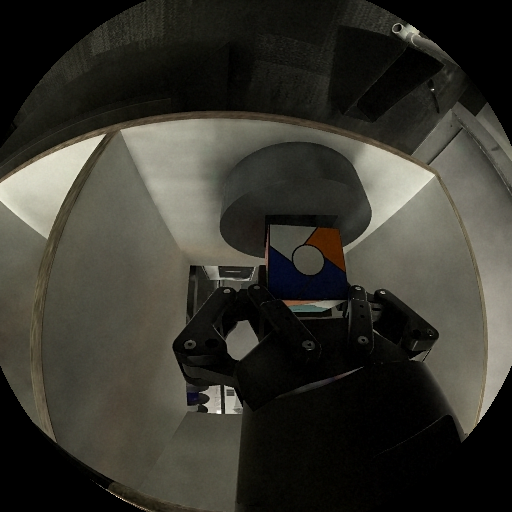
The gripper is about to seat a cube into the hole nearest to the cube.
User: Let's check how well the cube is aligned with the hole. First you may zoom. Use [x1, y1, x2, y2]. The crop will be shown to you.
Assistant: [230, 180, 380, 330]
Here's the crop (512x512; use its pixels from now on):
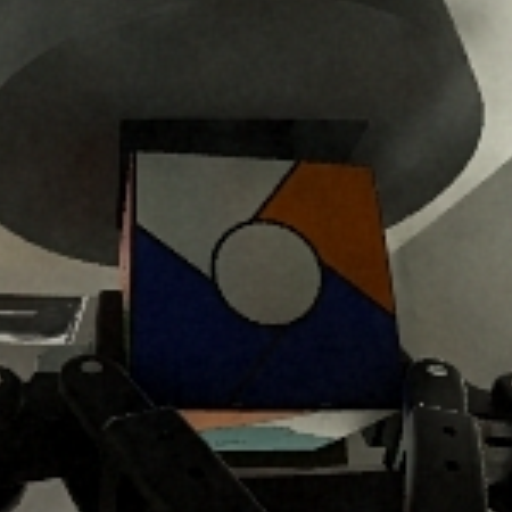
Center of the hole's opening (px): (230, 181)
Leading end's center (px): (233, 215)
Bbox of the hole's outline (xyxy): [116, 118, 371, 229]
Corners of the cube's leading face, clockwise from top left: (131, 148), (374, 164), (304, 263), (119, 255)
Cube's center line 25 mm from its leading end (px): (238, 304)
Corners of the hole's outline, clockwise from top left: (120, 118), (371, 120), (305, 226), (116, 229)
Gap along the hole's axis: 8 mm
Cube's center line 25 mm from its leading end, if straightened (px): (243, 306)
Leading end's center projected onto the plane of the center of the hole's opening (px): (230, 186)
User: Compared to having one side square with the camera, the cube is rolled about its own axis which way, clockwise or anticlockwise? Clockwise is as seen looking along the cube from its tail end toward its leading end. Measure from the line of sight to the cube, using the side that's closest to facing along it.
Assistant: Clockwise
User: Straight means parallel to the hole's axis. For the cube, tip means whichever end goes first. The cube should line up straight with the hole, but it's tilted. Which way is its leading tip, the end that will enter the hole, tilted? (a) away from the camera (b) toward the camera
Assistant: a
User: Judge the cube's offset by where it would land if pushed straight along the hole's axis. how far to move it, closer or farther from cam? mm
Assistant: closer, 3 mm
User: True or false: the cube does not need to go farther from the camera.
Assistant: True
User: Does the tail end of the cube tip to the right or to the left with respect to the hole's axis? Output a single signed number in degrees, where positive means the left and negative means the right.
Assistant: 3
